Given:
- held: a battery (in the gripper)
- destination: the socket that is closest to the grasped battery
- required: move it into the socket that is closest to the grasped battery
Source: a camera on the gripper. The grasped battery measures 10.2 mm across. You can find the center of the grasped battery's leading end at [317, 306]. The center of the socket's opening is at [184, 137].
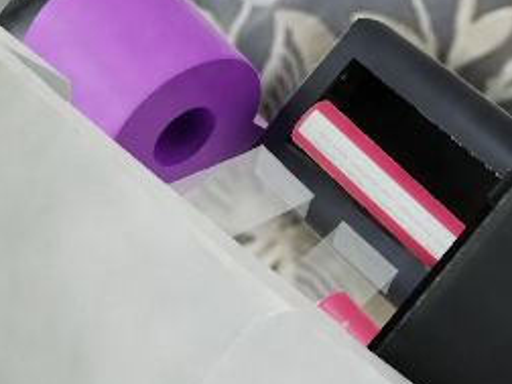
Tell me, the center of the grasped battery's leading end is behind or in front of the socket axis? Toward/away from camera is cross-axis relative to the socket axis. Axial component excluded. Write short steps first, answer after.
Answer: Leading end at [317, 306], socket at [184, 137]
Gap along the axis ≈ 47.0 mm
Pushed straight in, it lands at [160, 132]
Its miss has a component of 20.0 px toward the viewer
Scale that way ≈ 2.72 px/mm
Offset = 20.0 / 2.72 = 7.4 mm
=> In front
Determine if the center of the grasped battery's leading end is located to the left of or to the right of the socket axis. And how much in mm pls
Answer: 3.0 mm left
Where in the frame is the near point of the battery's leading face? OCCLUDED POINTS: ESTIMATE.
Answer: [310, 299]
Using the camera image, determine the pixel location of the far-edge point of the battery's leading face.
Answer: [324, 313]
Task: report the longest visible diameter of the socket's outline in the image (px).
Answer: 77
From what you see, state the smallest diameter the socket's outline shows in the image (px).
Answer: 40
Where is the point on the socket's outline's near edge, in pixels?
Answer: [171, 121]
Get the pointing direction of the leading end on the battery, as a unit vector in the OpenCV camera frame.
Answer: [-0.68, -0.65, 0.34]
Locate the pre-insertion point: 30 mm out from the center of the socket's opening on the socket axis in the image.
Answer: [279, 240]
